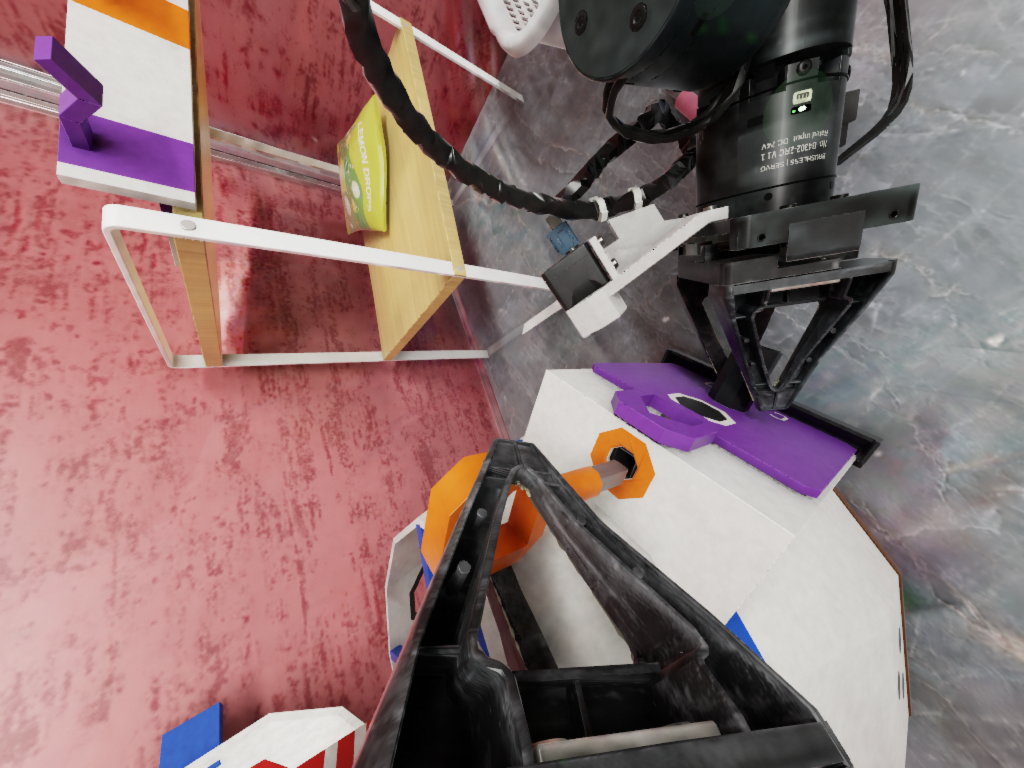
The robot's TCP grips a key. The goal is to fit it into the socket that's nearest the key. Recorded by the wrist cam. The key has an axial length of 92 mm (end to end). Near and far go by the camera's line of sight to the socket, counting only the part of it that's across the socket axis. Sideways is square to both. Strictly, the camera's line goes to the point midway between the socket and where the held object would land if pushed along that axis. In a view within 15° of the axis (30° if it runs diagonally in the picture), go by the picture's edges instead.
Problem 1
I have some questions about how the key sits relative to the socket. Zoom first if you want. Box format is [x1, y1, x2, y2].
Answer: [560, 390, 680, 510]
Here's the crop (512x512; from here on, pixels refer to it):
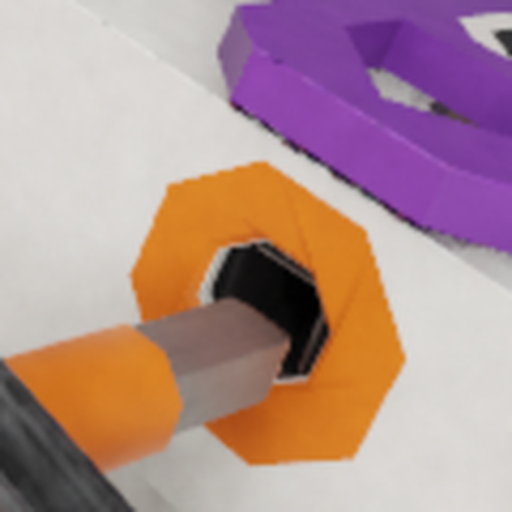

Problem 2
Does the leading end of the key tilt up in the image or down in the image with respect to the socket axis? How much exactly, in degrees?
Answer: down, 0.4°

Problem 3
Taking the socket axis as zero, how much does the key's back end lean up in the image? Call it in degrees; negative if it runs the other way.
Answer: 0.4

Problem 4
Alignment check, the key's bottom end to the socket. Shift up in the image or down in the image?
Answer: up

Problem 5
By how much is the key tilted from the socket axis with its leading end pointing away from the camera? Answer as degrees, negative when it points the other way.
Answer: -0.9

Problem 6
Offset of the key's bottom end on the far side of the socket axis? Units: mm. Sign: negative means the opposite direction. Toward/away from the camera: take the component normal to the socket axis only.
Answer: -2.6

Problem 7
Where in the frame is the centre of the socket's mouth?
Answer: (256, 314)

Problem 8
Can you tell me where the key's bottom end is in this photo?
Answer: (262, 342)

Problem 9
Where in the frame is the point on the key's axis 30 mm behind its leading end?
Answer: (74, 407)

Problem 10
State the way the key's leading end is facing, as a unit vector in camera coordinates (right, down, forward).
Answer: [0.79, -0.05, 0.62]

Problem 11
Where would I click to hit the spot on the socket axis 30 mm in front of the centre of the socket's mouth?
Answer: (78, 373)

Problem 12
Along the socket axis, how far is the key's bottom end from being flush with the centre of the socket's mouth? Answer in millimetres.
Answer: 4.5 mm

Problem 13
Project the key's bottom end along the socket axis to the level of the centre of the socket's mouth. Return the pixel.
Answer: (286, 334)
